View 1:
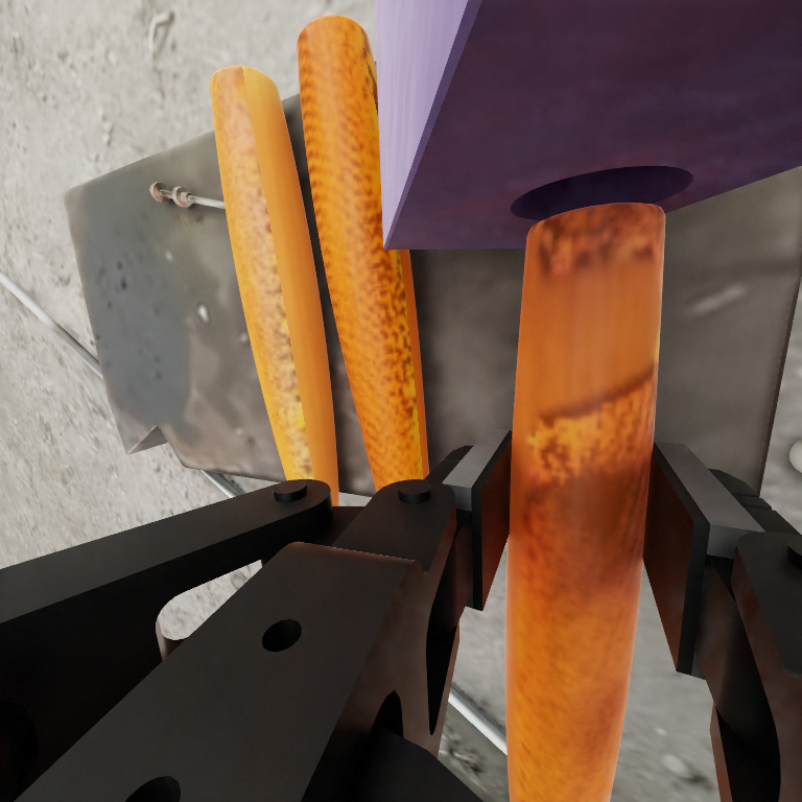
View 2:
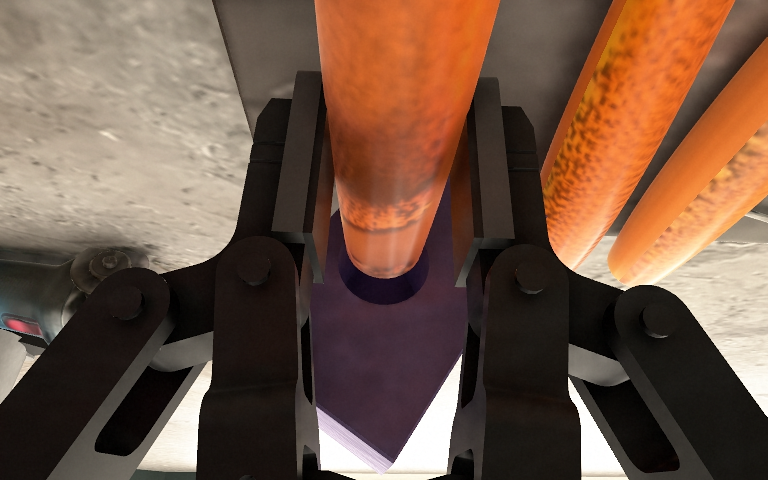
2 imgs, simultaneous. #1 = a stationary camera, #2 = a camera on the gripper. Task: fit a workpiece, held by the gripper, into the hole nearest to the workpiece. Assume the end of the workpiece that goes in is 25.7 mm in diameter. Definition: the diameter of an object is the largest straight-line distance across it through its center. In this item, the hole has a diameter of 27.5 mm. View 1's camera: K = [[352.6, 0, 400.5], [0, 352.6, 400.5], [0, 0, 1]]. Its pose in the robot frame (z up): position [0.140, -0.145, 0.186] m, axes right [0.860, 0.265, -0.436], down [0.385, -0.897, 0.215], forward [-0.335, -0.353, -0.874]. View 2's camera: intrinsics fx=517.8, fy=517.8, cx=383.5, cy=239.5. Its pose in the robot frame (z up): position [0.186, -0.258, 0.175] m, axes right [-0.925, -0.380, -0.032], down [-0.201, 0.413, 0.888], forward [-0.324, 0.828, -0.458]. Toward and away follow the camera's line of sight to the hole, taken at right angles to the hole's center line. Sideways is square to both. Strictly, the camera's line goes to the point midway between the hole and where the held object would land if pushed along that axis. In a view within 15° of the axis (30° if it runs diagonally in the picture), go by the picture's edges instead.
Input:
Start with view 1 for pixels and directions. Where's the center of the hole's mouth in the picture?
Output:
(592, 199)

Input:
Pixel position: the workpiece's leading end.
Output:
(591, 219)

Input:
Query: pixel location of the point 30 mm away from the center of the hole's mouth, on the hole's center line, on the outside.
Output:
(578, 369)

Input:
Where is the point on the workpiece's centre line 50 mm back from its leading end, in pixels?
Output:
(575, 469)

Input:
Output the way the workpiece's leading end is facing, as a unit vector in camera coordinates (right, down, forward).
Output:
[-0.04, -0.98, -0.21]

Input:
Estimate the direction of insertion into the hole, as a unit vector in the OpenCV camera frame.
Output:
[-0.03, -0.97, -0.22]

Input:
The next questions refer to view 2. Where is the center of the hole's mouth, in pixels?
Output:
(383, 261)

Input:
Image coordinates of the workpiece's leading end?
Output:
(384, 245)

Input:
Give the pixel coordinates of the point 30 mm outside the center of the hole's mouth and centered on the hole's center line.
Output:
(390, 210)

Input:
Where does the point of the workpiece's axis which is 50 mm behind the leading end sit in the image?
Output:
(393, 141)

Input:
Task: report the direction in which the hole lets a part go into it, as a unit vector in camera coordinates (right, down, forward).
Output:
[-0.06, 0.46, 0.89]

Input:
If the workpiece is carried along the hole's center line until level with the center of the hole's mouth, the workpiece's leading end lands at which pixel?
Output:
(383, 249)

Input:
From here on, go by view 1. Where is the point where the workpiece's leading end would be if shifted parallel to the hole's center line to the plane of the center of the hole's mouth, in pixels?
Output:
(592, 205)

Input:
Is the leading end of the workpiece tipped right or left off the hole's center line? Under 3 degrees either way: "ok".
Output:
ok

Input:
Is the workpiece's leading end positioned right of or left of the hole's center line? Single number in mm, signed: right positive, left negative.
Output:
0.2

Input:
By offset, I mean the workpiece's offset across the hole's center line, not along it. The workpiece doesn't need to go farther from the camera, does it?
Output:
No, it doesn't.

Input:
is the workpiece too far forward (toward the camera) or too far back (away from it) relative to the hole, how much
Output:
too far back, 4.1 mm
